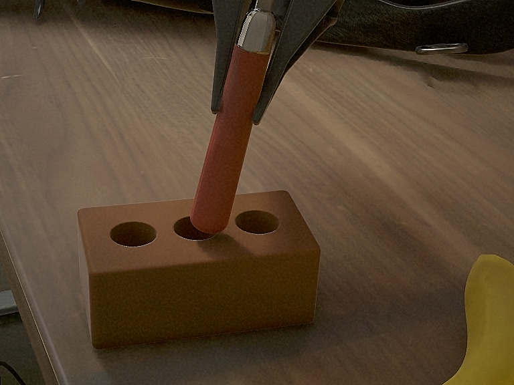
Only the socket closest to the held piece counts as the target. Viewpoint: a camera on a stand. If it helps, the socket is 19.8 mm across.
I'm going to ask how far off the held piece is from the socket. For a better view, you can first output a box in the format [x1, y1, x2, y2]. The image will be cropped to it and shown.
[90, 90, 270, 270]
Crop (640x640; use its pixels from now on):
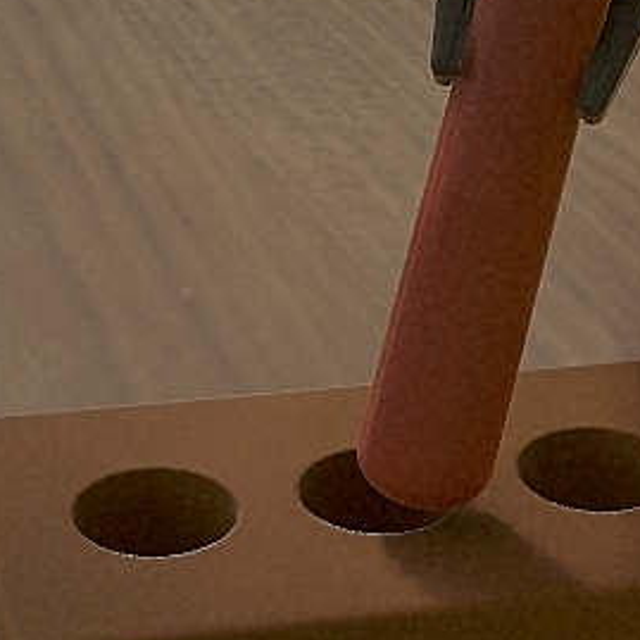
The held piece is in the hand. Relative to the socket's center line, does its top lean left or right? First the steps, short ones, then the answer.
Lower end at [415, 492]
50 mm back along its center line: [507, 137]
If it were straight, that would be at [431, 124]
The difference has a component of 75.7 px right
At about 8.7 px/mm, that's 75.7 / 8.7 = 8.7 mm
Its top leans asin(8.7 / 50) = 10° that way, so its lower end points left
Final answer: right
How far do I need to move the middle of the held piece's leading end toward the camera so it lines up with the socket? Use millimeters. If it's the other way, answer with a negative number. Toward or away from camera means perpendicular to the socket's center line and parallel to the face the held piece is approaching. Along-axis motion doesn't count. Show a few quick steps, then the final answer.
Lower end at [415, 492], socket at [380, 490]
Gap along the axis ≈ 3.4 mm
Pushed straight in, it lands at [414, 515]
Its miss has a component of 24.4 px toward the camera
Scale that way ≈ 4.35 px/mm
Offset = 24.4 / 4.35 = 5.6 mm
Final answer: -5.6
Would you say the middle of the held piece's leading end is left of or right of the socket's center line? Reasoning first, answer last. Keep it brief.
Lower end at [415, 492], socket at [380, 490]
Gap along the axis ≈ 3.4 mm
Pushed straight in, it lands at [414, 515]
Its miss has a component of 35.8 px right
Scale that way ≈ 8.12 px/mm
Offset = 35.8 / 8.12 = 4.4 mm
Final answer: right
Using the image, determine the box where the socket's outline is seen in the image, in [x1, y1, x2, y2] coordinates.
[299, 448, 459, 533]
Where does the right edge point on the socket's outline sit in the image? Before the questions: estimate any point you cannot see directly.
[461, 493]
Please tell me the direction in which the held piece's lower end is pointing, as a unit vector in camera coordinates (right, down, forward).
[-0.24, 0.83, 0.50]
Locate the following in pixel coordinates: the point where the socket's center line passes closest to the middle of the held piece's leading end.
[381, 466]
